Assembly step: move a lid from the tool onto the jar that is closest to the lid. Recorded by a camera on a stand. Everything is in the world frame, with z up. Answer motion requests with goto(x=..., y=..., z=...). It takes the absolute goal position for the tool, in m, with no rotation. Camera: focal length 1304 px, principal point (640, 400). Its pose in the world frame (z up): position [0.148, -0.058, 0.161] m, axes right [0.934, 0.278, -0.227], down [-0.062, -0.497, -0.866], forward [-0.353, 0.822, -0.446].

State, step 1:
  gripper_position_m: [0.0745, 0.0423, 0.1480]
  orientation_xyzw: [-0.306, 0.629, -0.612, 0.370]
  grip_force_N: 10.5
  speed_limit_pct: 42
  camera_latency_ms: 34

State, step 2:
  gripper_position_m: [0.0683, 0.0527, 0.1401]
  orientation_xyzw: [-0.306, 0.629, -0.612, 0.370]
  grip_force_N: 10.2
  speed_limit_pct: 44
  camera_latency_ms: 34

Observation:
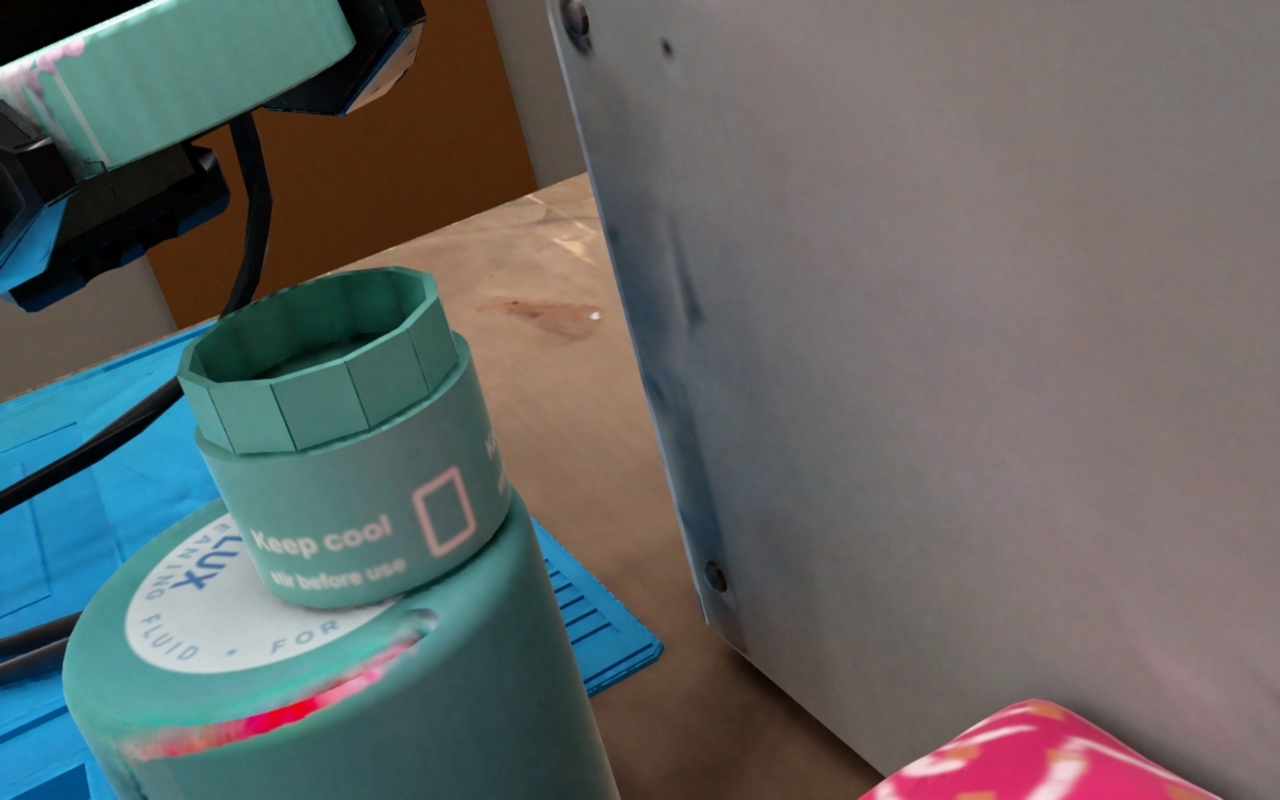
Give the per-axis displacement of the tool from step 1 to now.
[-0.0062, 0.0104, -0.0079]
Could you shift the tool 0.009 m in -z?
goto(x=0.0683, y=0.0527, z=0.1311)
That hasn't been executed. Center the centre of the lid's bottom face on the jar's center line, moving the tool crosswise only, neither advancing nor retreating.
goto(x=0.0703, y=0.0550, z=0.1401)
